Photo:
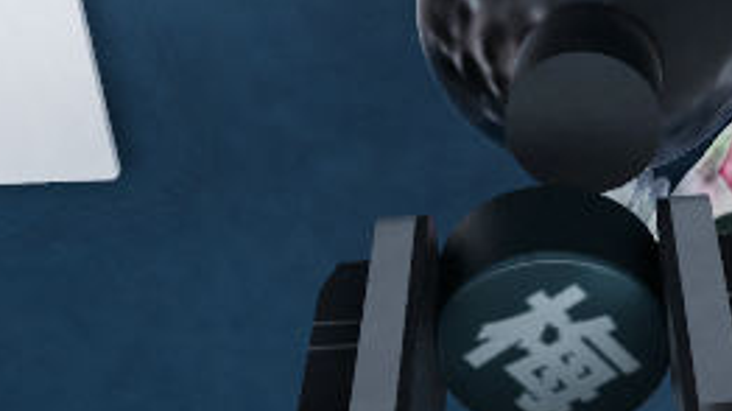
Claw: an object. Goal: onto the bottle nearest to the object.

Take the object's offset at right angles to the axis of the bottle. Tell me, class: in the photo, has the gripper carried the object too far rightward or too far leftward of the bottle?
It has carried it too far leftward.

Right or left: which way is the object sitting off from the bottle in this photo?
left

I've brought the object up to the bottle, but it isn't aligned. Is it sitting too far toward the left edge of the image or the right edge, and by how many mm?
The left edge, 2 mm

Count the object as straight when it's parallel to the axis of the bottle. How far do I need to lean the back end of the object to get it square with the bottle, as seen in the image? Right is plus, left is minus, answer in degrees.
-5°

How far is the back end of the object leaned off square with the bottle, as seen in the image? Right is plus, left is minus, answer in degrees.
5°

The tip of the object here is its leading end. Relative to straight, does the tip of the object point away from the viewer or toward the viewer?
toward

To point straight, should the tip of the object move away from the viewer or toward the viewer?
away

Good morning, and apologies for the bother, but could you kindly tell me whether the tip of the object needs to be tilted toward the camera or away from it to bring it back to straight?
Away

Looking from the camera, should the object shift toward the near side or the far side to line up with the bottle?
Near side

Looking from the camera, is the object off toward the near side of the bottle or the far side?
Far side

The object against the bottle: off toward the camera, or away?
away
